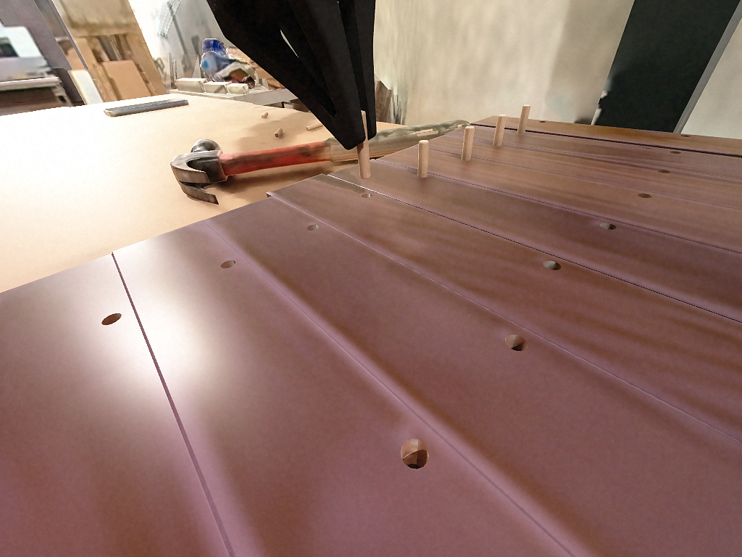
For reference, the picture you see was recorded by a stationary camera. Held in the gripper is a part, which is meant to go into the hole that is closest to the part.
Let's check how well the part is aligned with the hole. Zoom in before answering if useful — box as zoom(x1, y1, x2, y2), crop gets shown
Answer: zoom(330, 120, 430, 220)
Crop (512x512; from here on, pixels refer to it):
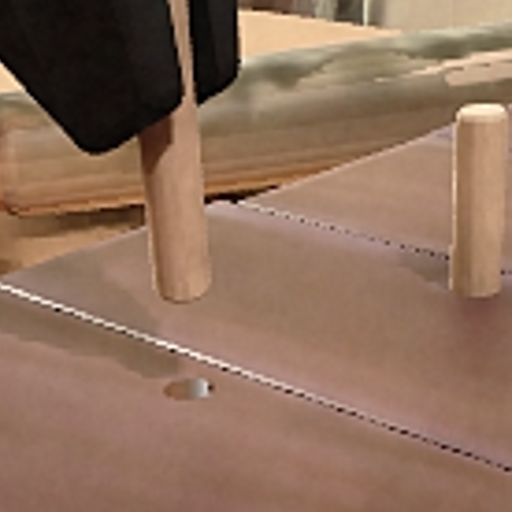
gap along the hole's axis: 10.5 mm

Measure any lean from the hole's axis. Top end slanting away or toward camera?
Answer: toward

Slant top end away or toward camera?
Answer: away
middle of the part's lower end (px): (183, 291)

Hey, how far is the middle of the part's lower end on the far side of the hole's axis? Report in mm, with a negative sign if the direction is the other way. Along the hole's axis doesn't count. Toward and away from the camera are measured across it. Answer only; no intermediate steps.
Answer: -0.8

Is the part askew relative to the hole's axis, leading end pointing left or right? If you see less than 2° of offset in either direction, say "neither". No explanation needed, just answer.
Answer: neither
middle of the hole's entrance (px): (188, 389)
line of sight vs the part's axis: 65°
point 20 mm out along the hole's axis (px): (172, 191)
